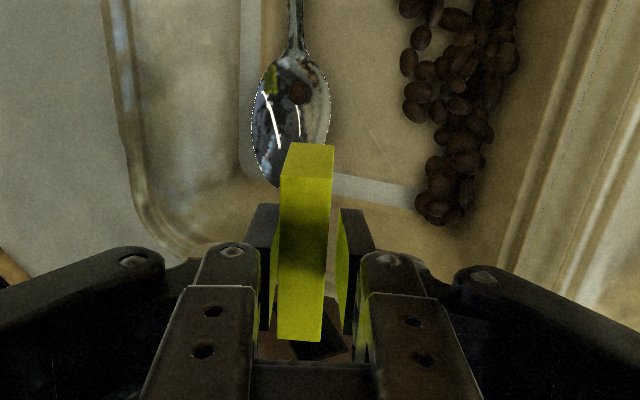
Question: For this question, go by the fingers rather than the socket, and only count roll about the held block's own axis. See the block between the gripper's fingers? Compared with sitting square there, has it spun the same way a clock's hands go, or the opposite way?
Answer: It has spun the same way as a clock's hands, by 3°.
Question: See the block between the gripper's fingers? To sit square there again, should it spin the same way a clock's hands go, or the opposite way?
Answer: It should spin the opposite way to a clock's hands, by 3°.
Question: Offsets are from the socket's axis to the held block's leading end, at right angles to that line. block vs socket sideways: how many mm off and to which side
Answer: 3 mm, left
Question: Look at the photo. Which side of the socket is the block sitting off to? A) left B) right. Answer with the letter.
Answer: A
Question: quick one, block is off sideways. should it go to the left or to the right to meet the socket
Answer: to the right
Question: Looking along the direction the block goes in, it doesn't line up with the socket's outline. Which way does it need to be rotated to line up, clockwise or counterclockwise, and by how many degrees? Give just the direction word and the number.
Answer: counterclockwise 26
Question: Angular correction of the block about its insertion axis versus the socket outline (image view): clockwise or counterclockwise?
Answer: counterclockwise
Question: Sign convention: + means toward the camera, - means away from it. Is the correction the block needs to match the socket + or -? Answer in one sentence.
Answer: The correction is -.
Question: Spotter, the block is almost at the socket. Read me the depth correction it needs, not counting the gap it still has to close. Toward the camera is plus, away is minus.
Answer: -15 mm
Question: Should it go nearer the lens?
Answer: No
